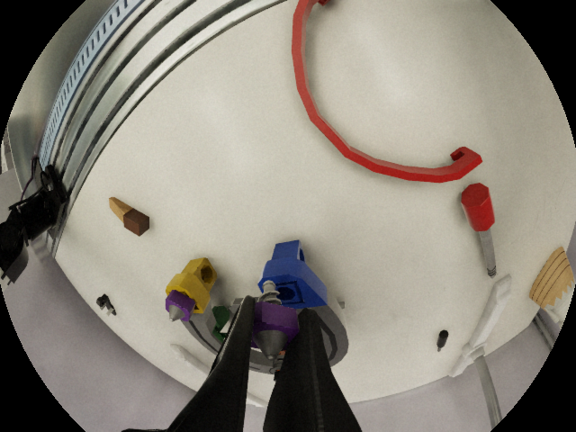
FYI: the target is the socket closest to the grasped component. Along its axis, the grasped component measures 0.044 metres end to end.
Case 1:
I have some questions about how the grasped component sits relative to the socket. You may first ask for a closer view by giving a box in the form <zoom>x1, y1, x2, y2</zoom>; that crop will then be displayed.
<zoom>200, 200, 340, 340</zoom>
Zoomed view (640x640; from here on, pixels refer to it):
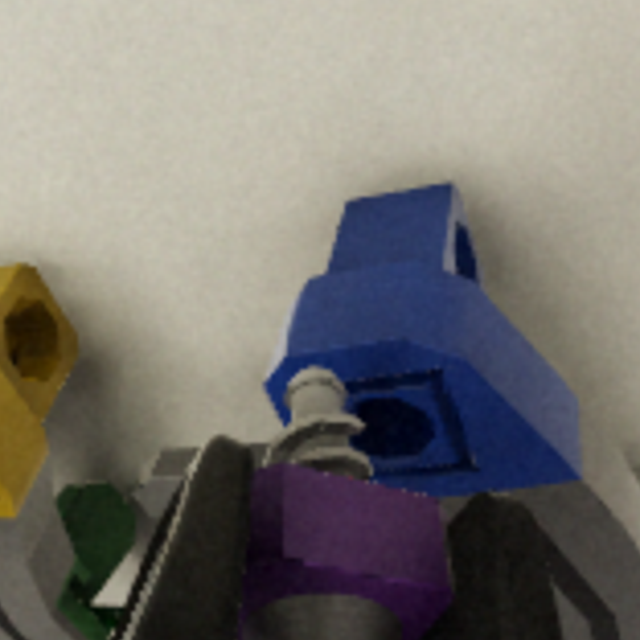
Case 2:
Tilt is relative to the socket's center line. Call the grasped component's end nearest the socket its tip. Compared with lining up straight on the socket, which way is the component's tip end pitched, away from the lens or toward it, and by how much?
Away from the lens, 3.2°
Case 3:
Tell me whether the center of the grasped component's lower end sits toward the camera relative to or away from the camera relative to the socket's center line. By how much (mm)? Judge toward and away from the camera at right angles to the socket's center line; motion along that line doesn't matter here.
toward, 14.6 mm
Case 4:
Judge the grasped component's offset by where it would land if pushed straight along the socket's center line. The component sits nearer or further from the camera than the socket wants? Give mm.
Nearer, 14.6 mm.
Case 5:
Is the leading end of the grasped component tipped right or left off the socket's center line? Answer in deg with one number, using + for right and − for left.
-11.0
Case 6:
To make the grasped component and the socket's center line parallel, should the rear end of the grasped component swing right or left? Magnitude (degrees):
left, 11.0 degrees
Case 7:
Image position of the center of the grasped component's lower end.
[315, 381]
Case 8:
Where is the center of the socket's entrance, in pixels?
[387, 433]
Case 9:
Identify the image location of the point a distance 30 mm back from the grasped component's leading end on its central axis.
[321, 597]
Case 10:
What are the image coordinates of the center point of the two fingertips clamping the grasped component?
[329, 549]
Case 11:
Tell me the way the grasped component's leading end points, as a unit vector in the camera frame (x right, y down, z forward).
[-0.09, -0.42, 0.90]
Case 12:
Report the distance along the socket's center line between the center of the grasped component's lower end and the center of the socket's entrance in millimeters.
7.4 mm
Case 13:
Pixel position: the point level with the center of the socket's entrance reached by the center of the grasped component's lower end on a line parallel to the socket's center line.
[326, 339]
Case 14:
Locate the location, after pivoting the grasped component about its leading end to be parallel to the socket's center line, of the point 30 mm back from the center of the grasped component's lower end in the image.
[258, 597]
